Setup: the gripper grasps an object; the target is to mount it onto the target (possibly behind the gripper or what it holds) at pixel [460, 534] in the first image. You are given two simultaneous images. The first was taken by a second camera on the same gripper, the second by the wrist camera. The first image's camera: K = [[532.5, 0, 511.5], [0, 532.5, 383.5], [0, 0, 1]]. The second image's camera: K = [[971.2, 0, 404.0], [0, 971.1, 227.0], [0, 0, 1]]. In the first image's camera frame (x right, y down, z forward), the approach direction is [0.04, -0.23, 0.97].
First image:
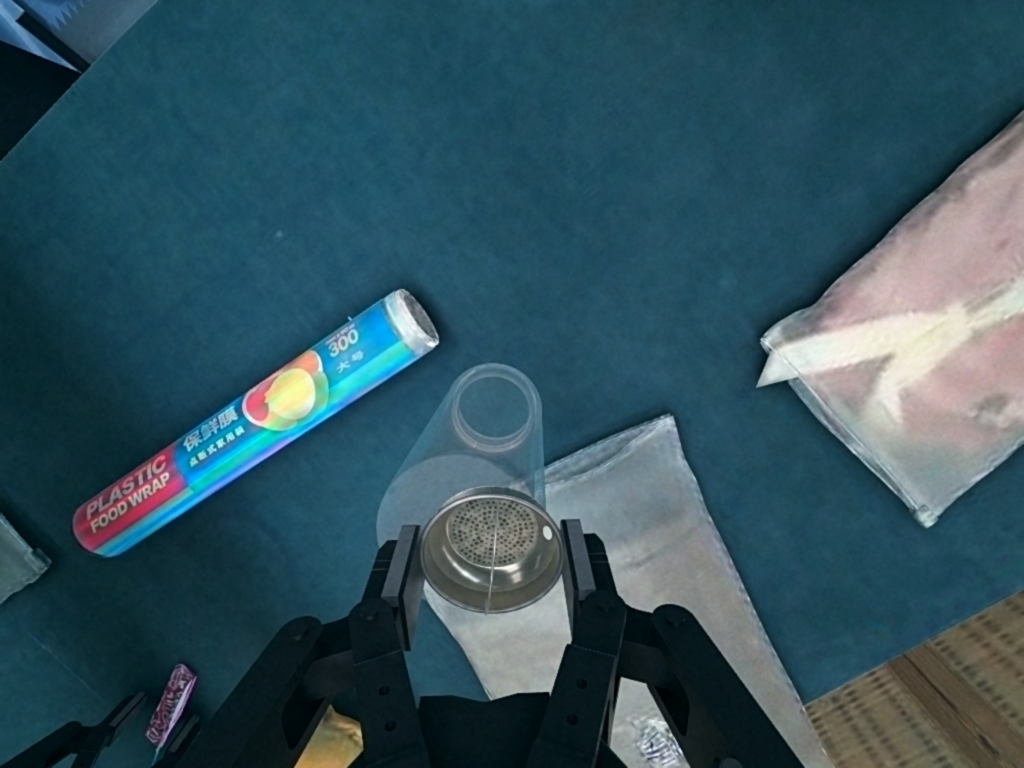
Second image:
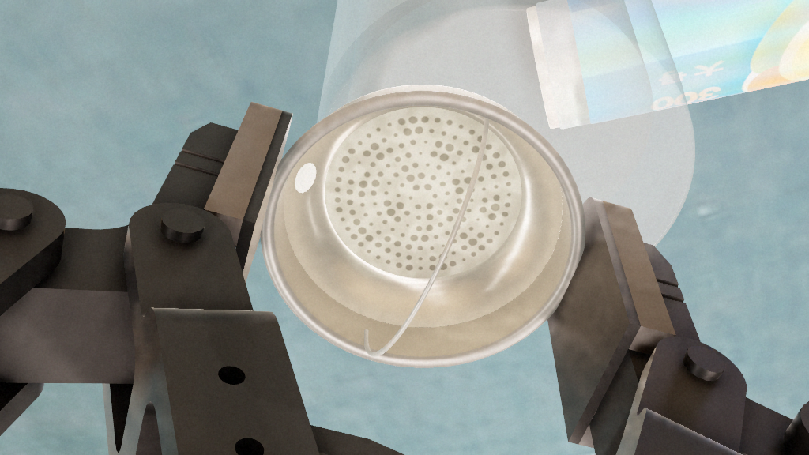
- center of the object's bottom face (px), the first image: (493, 530)
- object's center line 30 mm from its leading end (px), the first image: (490, 588)
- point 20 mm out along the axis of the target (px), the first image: (452, 563)
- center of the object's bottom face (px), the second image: (422, 196)
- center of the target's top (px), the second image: (502, 178)
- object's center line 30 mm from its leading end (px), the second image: (420, 298)
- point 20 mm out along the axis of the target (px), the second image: (508, 253)
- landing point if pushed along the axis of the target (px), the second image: (423, 179)
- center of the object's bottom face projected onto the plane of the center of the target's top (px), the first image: (493, 523)
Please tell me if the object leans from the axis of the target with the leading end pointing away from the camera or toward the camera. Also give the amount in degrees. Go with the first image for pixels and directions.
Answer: toward, 7.4 degrees
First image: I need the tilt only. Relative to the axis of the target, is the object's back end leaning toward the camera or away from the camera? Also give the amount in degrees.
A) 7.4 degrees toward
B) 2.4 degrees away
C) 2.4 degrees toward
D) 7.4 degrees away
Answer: D
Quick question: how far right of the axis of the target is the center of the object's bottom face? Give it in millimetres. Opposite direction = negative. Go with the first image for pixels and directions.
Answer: 11.7
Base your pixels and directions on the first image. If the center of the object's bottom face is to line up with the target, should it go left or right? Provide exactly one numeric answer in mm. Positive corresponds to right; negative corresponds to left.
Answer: -11.7
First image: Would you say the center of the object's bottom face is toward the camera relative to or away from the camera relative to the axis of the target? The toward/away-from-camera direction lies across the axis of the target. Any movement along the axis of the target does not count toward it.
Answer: toward
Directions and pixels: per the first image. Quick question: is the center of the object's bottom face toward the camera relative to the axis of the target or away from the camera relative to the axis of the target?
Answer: toward
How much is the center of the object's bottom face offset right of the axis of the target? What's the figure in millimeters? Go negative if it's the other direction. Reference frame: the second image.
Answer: -13.8
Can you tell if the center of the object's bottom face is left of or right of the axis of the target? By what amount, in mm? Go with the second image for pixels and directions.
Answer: left, 13.8 mm
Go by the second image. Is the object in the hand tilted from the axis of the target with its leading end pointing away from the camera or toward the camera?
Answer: away
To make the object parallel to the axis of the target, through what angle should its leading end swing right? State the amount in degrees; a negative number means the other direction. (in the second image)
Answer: 0.5
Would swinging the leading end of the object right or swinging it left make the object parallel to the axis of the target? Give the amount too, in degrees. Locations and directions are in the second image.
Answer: right, 0.5 degrees
